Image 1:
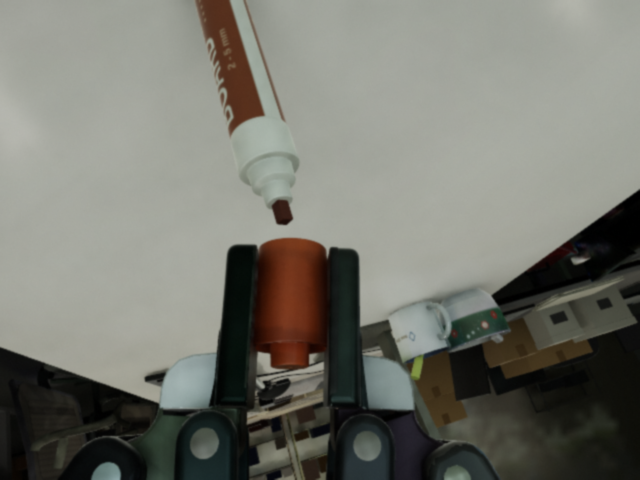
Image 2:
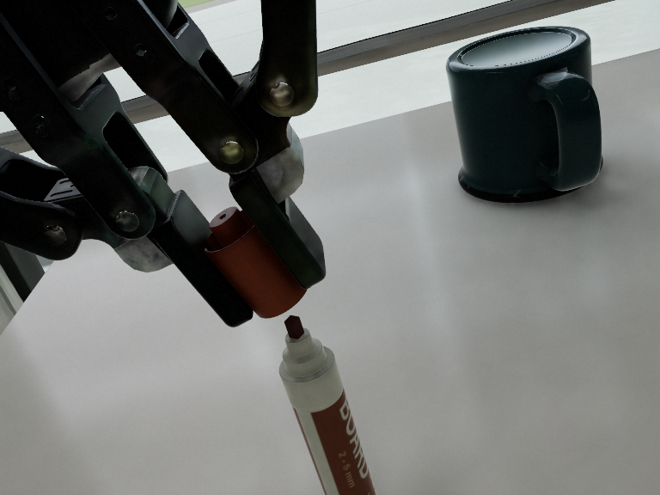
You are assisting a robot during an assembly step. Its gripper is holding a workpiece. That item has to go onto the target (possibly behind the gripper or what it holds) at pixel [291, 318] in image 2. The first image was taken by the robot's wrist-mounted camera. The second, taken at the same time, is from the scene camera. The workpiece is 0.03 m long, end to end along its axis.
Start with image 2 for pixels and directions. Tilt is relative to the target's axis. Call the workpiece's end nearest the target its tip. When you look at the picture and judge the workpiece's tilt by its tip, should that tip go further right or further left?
The tip should go further left.
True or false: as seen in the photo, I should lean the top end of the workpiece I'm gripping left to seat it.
False
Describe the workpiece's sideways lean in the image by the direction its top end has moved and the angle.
Left, 16°
